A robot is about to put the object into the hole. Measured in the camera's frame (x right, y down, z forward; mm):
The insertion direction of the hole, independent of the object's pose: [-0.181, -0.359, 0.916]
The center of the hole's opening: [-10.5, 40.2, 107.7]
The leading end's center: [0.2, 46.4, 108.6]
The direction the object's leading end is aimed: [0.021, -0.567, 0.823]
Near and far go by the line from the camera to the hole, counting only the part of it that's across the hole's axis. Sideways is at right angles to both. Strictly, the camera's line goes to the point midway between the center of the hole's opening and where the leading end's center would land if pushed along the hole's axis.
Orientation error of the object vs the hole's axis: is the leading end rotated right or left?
right
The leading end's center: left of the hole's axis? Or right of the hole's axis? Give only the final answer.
right
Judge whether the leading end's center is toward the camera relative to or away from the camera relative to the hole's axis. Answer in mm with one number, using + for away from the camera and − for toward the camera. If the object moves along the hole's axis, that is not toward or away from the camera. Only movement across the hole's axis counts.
7.4
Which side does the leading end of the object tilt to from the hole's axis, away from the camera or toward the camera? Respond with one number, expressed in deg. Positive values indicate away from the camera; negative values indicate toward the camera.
-11.9
